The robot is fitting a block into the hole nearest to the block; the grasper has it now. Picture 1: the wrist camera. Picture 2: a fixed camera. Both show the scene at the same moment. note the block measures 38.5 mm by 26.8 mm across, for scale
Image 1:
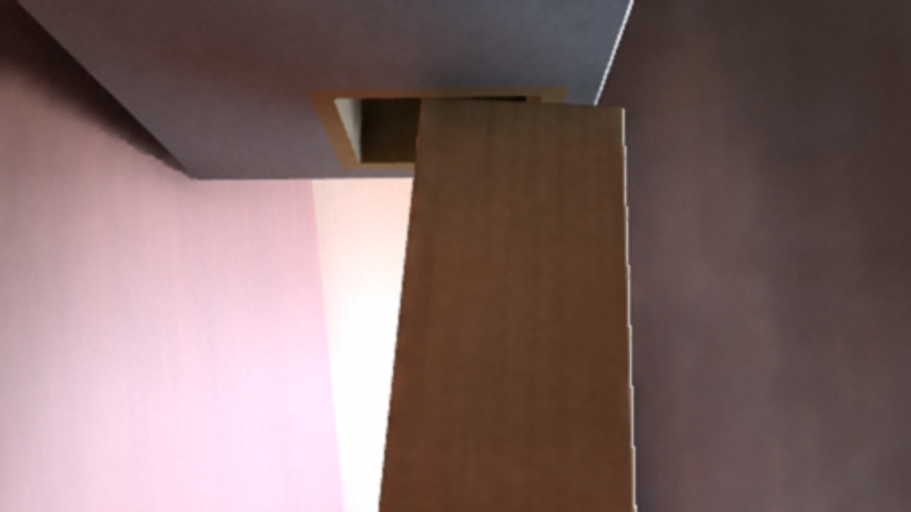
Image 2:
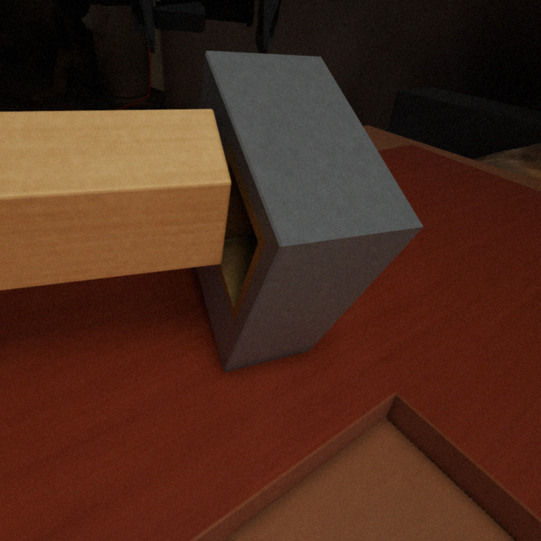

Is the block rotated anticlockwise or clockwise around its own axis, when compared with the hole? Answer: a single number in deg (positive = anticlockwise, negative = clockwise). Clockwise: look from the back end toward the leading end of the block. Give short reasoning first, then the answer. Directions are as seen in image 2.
Across its leading end, its midline runs from (210, 160) to (226, 229)
Matched to the hole, that would run from (210, 160) to (226, 229)
So it's rolled about 0°
Final answer: 0
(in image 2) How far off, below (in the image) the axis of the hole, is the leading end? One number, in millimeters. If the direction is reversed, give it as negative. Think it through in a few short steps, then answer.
Leading end at (217, 193), hole at (231, 241)
Gap along the axis ≈ 5.0 mm
Pushed straight in, it lands at (233, 192)
Its miss has a component of 49.1 px toward the top of the picture
Scale that way ≈ 3.21 px/mm
Offset = 49.1 / 3.21 = 15.3 mm
Final answer: -15.3
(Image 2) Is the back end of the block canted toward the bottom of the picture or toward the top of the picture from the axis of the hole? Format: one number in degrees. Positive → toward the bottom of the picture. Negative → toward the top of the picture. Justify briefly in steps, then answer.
Leading end at (217, 193)
50 mm back along its center line: (29, 206)
If it were straight, that would be at (24, 208)
The difference has a component of 3.3 px toward the top of the picture
At about 3.99 px/mm, that's 3.3 / 3.99 = 0.8 mm
Its back end leans asin(0.8 / 50) = 1° that way, so its leading end points toward the bottom of the picture
Final answer: -1
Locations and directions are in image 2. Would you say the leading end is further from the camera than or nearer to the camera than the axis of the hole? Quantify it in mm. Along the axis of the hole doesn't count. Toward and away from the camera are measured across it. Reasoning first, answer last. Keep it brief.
Image 2: leading end at (217, 193), hole at (231, 241)
Image 1: leading end at (517, 137), hole at (440, 133)
Let g be the gap along the axis, d the offset away from image 2's camera, and s the offset downward in image 2
s ≈ -15.3 mm
In image 2 it looks 2.1 mm out along the axis: 0.96 g + 0.27 d + 0.02 s = 2.1
In image 1 it looks 16.0 mm across the axis (right is positive): -0.83 d - 0.56 s = 16.0
Solving: g = 5.0 mm, d = -9.0 mm
Final answer: Nearer, 9.0 mm
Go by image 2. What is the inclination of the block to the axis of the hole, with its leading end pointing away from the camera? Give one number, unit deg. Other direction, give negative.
-6
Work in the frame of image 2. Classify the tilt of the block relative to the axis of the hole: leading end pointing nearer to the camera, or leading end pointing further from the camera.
Nearer
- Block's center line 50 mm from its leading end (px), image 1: (507, 375)
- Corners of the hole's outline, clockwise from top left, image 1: (333, 98), (541, 95), (529, 161), (359, 163)
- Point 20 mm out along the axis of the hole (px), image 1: (440, 217)
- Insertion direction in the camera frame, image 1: [0.00, -0.96, 0.29]
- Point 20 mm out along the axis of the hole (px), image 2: (169, 249)
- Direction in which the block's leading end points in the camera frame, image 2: [0.96, -0.12, 0.27]
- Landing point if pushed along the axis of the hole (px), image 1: (516, 116)
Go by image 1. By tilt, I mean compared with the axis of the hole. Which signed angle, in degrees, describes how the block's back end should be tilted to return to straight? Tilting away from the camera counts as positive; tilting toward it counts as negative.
+4°
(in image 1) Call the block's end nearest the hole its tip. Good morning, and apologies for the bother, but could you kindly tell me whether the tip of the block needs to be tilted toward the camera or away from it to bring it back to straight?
Toward
